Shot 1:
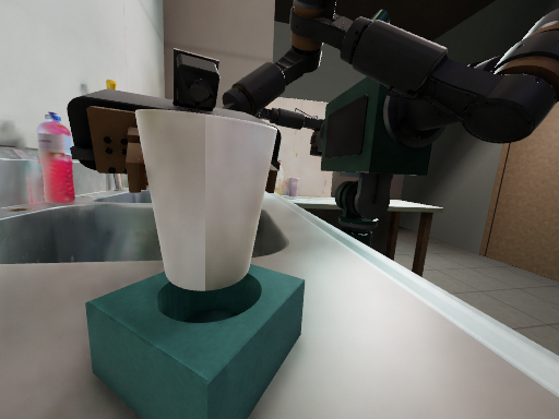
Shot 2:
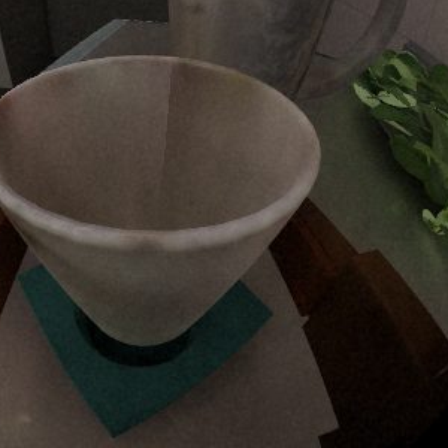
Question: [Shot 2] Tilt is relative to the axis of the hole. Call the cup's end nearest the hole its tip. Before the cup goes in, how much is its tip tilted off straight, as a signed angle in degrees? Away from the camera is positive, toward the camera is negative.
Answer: -6.2°
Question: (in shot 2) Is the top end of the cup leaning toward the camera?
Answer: No
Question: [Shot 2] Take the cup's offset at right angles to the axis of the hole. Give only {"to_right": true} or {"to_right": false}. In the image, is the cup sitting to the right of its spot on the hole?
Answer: {"to_right": true}
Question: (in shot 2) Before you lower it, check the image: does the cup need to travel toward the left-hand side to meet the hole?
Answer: Yes
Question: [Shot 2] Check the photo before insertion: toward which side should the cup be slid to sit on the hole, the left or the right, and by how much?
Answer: The left, 1.6 mm
